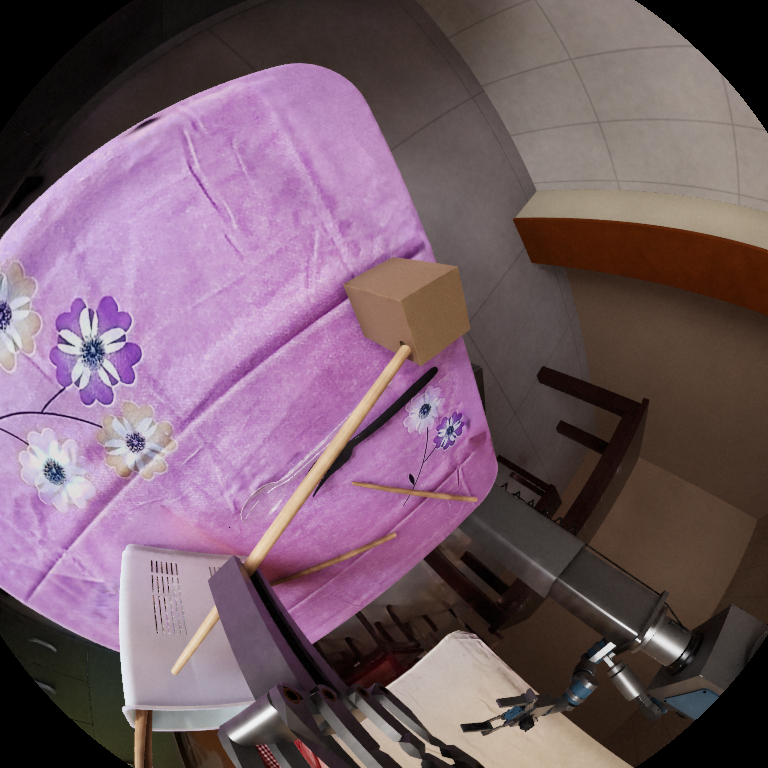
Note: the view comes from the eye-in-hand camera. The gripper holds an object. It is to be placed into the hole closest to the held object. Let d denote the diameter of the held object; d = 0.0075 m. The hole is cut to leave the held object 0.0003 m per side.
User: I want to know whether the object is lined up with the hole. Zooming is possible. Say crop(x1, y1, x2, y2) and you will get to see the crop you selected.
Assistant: crop(340, 300, 440, 400)
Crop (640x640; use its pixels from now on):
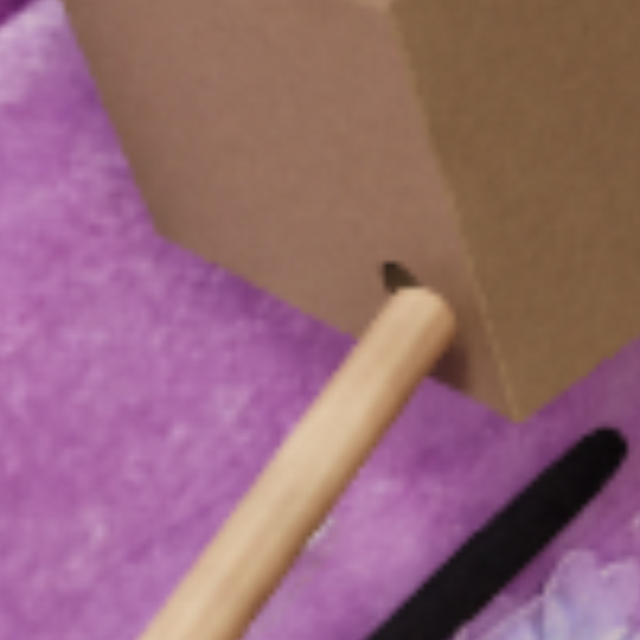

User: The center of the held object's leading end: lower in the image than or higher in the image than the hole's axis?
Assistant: Lower

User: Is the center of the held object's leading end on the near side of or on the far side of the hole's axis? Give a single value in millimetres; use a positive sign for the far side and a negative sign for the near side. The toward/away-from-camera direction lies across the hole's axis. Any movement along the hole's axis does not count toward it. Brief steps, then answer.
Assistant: Leading end at (426, 312), hole at (406, 294)
Gap along the axis ≈ 1.2 mm
Pushed straight in, it lands at (435, 306)
Its miss has a component of 16.4 px to the near side
Scale that way ≈ 3.83 px/mm
Offset = 16.4 / 3.83 = 4.3 mm
=> -4.3

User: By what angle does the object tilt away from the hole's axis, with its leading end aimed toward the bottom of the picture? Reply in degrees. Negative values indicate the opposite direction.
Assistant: -14

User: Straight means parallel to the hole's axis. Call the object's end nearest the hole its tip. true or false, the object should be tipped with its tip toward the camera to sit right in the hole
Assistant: true

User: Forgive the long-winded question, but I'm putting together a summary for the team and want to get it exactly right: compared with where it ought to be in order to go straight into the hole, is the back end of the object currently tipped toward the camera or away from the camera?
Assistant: Toward

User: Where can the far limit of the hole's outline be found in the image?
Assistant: (394, 303)

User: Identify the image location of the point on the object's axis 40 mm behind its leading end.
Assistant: (233, 580)

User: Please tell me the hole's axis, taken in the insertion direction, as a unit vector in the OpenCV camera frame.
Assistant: [0.77, -0.57, 0.29]

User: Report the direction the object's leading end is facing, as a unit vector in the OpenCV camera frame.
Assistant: [0.50, -0.69, 0.52]

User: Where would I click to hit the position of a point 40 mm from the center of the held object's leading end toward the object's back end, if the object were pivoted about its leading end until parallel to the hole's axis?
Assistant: (125, 526)
